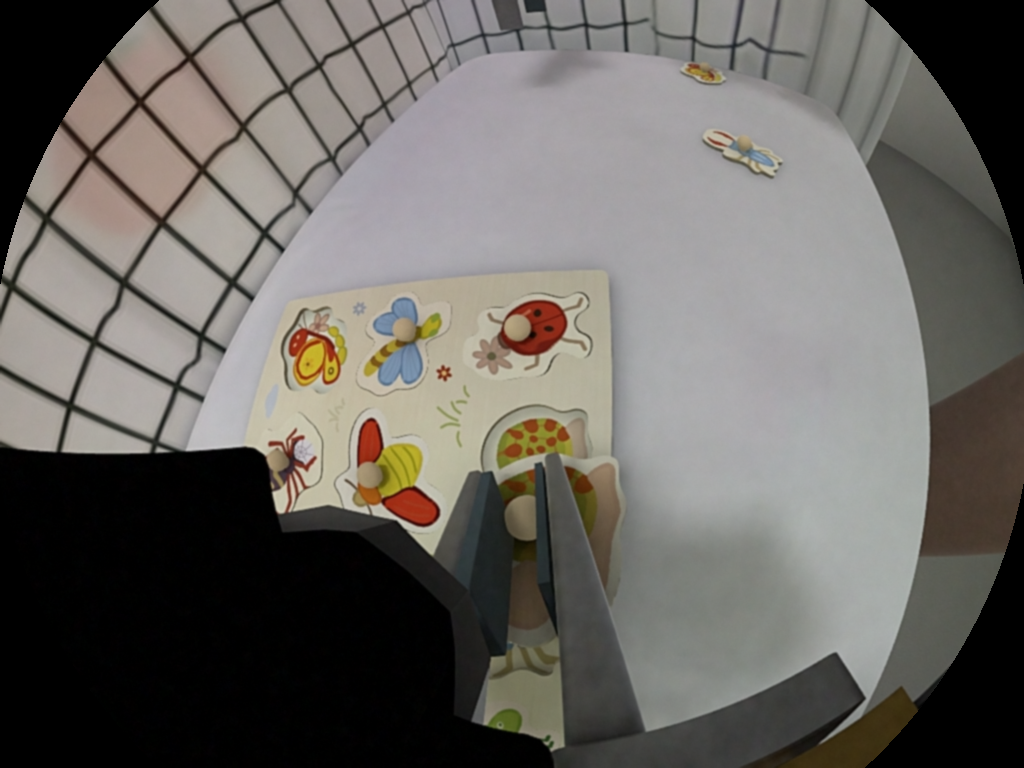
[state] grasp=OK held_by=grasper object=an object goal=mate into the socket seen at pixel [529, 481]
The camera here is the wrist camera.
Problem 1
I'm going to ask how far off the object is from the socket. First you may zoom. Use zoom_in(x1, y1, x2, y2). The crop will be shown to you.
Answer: zoom_in(310, 230, 760, 680)
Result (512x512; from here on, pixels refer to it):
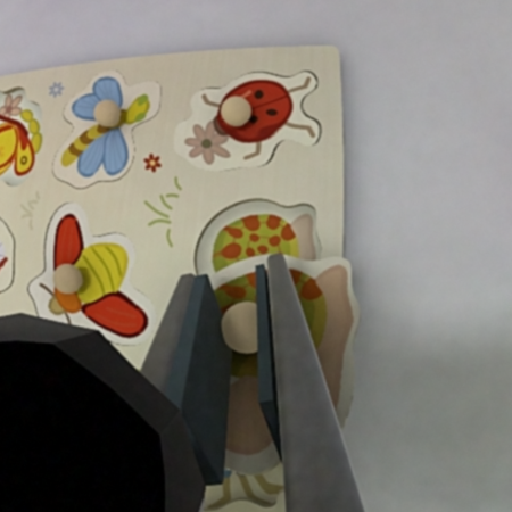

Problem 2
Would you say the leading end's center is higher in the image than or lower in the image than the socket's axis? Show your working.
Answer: Leading end at [253, 369], socket at [249, 286]
Gap along the axis ≈ 48.0 mm
Pushed straight in, it lands at [272, 355]
Its miss has a component of 69.3 px down in the image
Scale that way ≈ 2.68 px/mm
Offset = 69.3 / 2.68 = 25.9 mm
Answer: lower

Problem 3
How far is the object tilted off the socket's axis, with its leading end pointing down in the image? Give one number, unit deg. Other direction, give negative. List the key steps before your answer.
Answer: Leading end at [253, 369]
10 mm back along its center line: [244, 353]
If it were straight, that would be at [247, 373]
The difference has a component of 20.0 px up in the image
At about 4.24 px/mm, that's 20.0 / 4.24 = 4.7 mm
Its back end leans asin(4.7 / 10) = 28° that way, so its leading end points down in the image
Answer: 28

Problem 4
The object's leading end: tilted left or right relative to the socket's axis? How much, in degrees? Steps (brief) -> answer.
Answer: Leading end at [253, 369]
10 mm back along its center line: [244, 353]
If it were straight, that would be at [247, 373]
The difference has a component of 3.6 px left
At about 4.36 px/mm, that's 3.6 / 4.36 = 0.8 mm
Its back end leans asin(0.8 / 10) = 5° that way, so its leading end points right
Answer: 5 degrees right
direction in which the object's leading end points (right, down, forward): [0.26, 0.74, 0.62]
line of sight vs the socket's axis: 10 degrees
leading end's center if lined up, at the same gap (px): [221, 269]
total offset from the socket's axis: 27.2 mm
